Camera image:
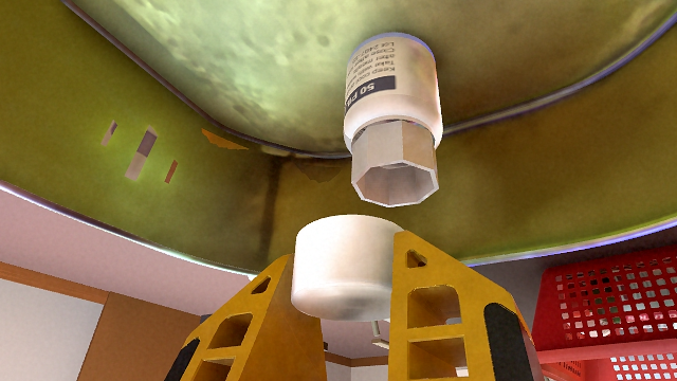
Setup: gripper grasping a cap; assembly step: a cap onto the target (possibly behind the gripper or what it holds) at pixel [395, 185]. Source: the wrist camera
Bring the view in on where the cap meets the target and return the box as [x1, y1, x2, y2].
[180, 60, 490, 370]
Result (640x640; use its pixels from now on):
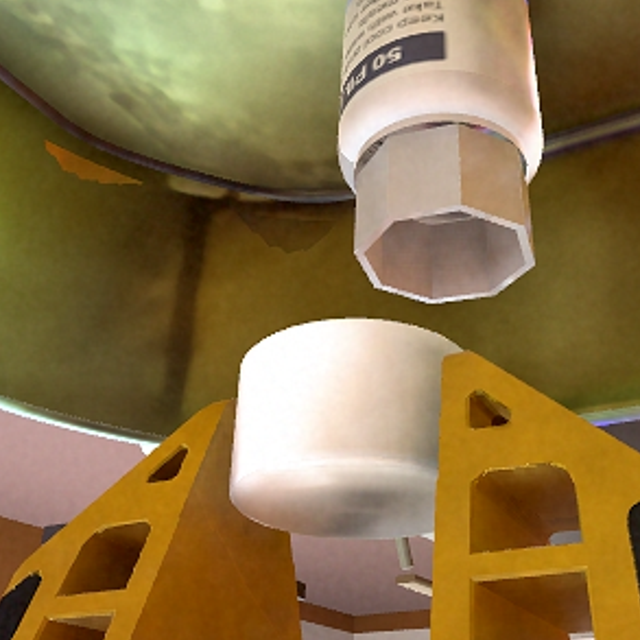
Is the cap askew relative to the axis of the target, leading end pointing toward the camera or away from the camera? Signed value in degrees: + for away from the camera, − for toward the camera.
1
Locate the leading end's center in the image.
(357, 375)
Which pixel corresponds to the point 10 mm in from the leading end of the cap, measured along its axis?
(356, 438)
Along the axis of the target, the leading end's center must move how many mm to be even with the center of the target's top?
21 mm
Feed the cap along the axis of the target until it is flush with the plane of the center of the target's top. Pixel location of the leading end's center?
(361, 255)
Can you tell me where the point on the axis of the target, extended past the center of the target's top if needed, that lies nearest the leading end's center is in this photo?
(448, 378)
